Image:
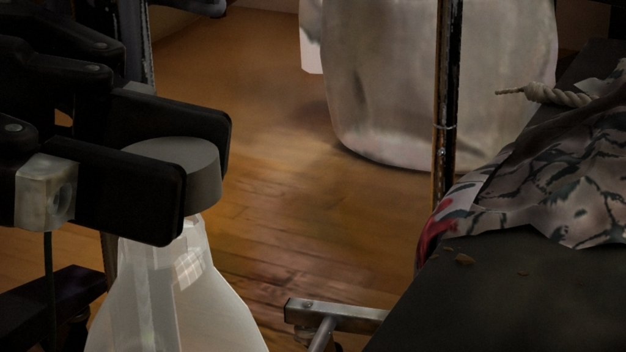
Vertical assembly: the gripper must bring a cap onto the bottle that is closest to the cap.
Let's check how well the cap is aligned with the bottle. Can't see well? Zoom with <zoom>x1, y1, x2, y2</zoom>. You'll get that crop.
<zoom>70, 120, 290, 340</zoom>
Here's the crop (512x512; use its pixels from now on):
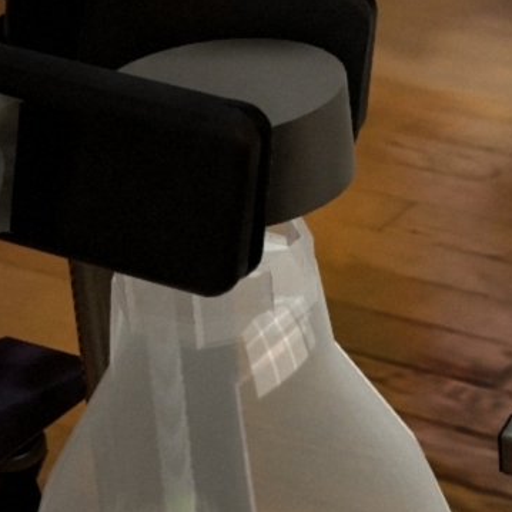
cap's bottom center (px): [231, 178]
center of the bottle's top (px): [211, 236]
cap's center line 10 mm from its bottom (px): [221, 101]
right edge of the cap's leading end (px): [355, 162]
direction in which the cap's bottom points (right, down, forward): [0.06, 0.91, 0.41]
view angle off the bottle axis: 63 degrees
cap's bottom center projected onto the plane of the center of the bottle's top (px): [237, 244]
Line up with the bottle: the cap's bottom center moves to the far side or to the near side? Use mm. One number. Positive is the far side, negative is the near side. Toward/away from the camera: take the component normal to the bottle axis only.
2.7
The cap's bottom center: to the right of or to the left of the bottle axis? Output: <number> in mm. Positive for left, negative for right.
-3.0
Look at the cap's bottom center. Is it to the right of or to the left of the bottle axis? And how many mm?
right, 3.0 mm
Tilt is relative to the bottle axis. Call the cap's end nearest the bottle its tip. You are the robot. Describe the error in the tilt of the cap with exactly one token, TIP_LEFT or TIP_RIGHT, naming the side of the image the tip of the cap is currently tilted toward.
TIP_RIGHT
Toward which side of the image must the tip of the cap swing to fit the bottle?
Left
